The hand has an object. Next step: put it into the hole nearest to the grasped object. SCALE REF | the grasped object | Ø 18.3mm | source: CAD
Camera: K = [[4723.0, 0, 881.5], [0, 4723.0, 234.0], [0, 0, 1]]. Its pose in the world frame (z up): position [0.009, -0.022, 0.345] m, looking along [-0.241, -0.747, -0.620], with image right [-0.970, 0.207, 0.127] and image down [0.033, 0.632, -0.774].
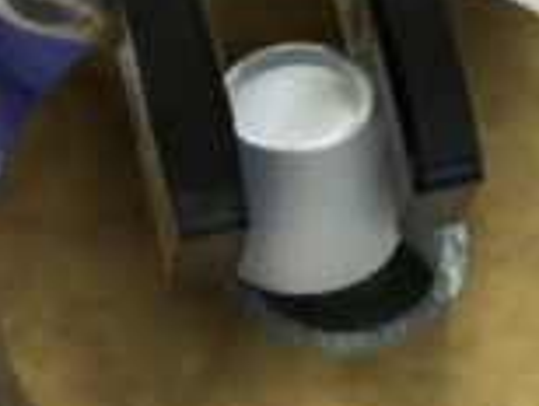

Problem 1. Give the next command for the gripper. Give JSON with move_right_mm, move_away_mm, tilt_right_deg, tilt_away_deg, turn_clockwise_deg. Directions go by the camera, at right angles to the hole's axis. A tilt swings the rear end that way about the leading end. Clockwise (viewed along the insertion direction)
{"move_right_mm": 3.3, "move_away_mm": 0.2, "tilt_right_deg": 3, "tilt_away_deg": -13, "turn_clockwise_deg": 0}
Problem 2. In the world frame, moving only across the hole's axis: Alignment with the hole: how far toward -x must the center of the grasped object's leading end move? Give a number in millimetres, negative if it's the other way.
3.3
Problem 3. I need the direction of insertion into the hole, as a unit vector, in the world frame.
[-0.09, -0.31, -0.95]
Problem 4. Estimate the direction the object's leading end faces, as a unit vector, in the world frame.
[-0.12, -0.08, -0.99]
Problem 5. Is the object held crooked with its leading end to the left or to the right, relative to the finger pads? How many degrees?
right, 0.1°
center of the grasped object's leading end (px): x=307, y=231
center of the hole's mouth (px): x=342, y=246
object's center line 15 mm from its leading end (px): x=298, y=118
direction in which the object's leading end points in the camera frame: [-0.03, 0.71, 0.70]
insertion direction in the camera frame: [-0.10, 0.53, 0.84]
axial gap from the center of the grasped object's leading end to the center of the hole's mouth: 3.2 mm
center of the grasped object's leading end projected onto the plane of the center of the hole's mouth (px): x=308, y=248
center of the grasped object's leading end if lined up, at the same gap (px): x=342, y=229
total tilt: 13.7°
